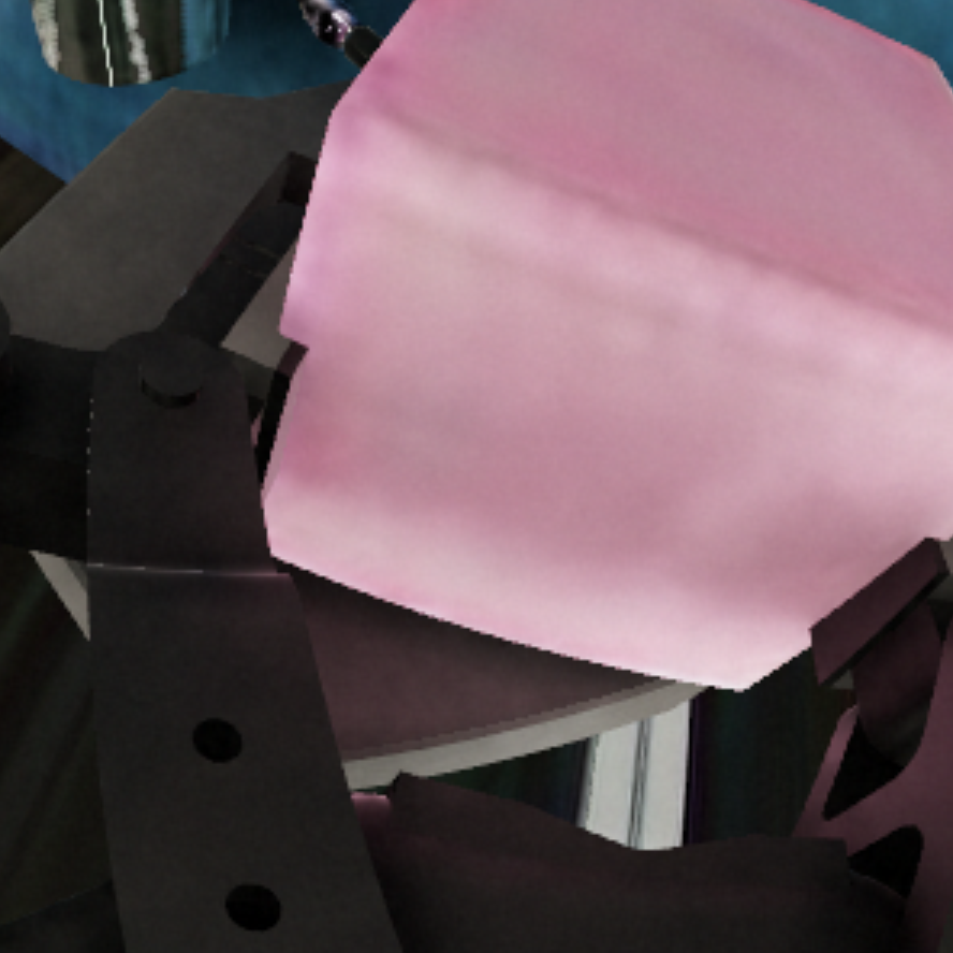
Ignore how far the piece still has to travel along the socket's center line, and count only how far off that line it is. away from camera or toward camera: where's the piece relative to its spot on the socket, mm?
toward camera, 9.2 mm
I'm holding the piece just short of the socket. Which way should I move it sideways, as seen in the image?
Left.
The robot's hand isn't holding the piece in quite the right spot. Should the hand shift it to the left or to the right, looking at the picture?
It should shift it to the left.
